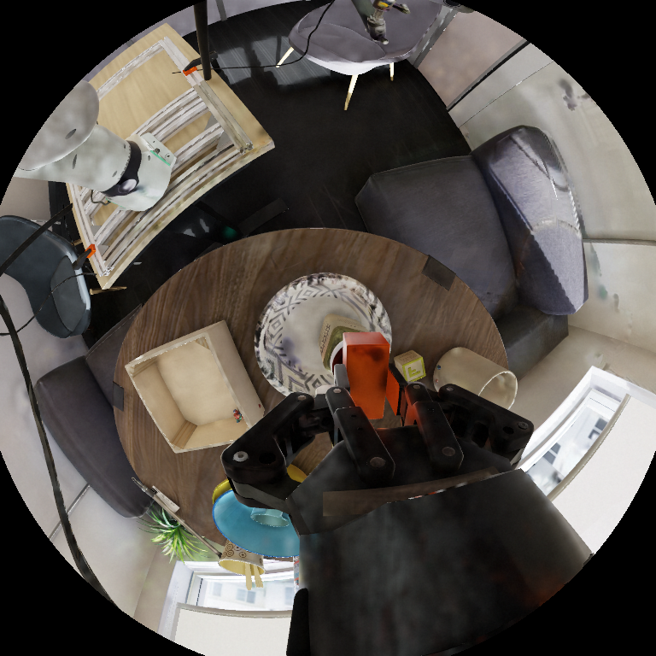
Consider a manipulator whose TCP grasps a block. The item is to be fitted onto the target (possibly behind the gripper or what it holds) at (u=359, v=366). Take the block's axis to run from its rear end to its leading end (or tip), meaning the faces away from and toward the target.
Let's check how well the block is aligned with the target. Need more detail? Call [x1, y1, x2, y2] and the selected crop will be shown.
[310, 290, 440, 420]
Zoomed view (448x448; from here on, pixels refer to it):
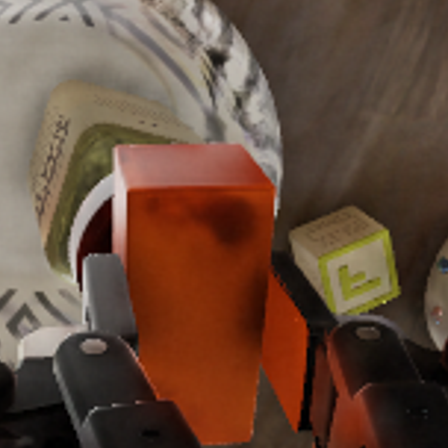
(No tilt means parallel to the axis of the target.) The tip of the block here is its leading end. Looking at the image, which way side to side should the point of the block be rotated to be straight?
Left
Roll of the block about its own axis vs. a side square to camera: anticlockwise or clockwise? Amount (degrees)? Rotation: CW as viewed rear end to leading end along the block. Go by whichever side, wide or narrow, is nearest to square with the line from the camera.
19° clockwise
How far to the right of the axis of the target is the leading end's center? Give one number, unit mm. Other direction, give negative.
+0.7
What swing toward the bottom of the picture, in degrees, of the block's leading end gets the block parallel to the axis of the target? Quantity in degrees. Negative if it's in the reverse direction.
+3
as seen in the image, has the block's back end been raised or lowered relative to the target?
it's been lowered.
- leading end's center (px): [174, 267]
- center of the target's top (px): [168, 262]
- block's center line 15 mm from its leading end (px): [184, 296]
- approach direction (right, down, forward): [-0.11, -0.22, 0.97]
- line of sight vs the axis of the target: 26°
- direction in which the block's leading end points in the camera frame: [-0.02, -0.27, 0.96]
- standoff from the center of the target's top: 3.0 mm
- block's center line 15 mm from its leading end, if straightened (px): [190, 293]
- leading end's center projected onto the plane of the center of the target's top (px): [171, 262]
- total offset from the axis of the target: 0.7 mm
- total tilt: 6°
